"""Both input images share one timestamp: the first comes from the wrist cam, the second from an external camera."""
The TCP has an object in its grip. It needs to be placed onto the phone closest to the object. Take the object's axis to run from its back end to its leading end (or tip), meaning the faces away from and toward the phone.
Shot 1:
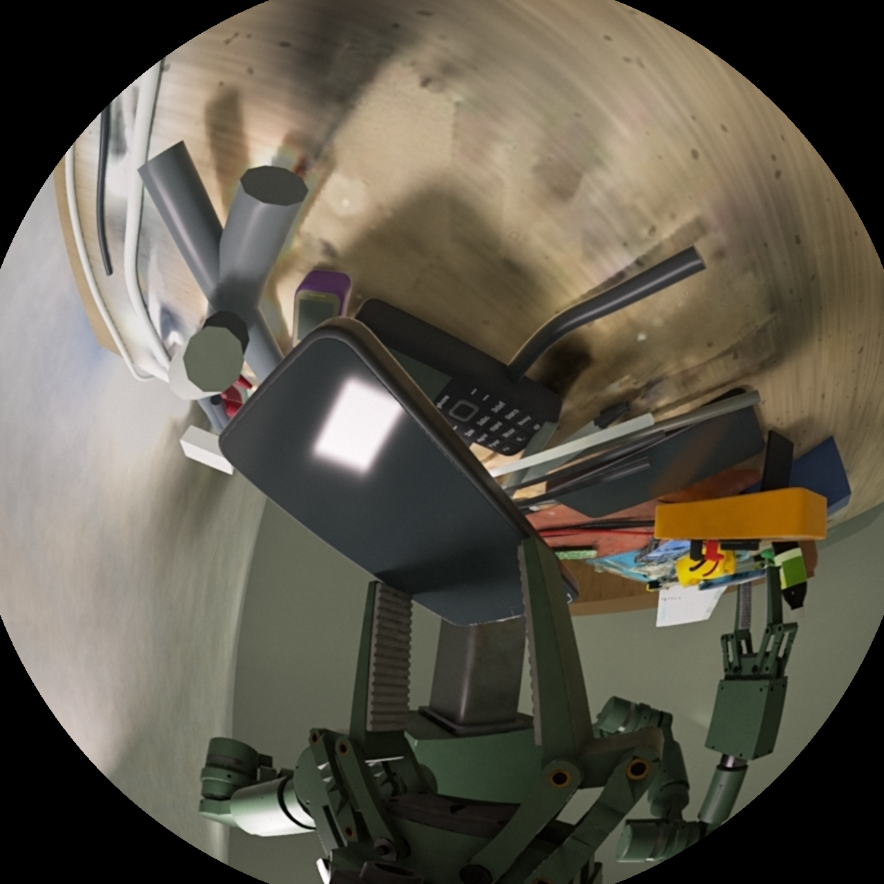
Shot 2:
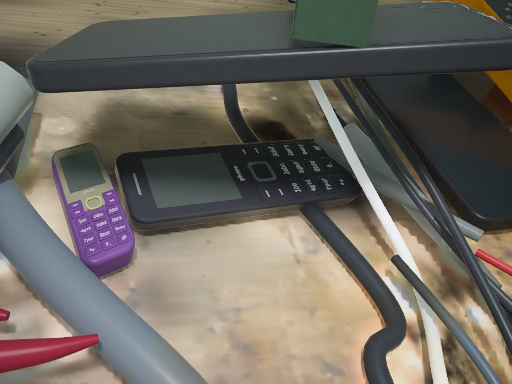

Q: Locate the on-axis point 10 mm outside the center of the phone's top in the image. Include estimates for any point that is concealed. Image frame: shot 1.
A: [439, 417]

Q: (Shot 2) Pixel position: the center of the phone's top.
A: [238, 172]

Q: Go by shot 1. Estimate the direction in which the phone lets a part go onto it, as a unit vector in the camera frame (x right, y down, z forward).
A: [0.13, -0.84, 0.53]

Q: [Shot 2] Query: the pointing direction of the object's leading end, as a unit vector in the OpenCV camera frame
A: [0.06, 0.86, 0.50]

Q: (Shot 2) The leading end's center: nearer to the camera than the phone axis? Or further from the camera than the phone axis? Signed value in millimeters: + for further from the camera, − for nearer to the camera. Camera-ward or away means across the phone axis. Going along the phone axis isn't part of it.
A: 0

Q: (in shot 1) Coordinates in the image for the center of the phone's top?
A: [442, 401]

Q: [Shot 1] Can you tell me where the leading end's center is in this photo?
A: [426, 529]

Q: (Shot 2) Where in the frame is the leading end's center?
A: [271, 54]

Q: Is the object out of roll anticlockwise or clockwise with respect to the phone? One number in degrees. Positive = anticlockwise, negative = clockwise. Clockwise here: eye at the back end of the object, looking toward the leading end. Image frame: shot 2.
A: -22

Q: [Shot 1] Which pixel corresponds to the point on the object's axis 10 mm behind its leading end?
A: [423, 549]

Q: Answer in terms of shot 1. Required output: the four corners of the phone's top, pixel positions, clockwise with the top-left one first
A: [355, 322], [554, 422], [501, 456], [330, 383]

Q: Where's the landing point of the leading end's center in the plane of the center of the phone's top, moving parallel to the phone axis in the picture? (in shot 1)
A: [446, 406]

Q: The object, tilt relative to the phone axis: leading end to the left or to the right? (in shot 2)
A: right

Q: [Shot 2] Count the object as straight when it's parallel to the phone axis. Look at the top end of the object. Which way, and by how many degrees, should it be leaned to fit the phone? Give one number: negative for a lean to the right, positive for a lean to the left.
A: -15°

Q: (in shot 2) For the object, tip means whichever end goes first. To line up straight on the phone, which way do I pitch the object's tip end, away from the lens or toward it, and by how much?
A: Away from the lens, 12°

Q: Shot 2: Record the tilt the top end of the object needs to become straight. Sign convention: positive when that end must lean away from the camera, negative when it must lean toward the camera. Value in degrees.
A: -12°

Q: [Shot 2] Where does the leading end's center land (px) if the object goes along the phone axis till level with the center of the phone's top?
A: [245, 174]
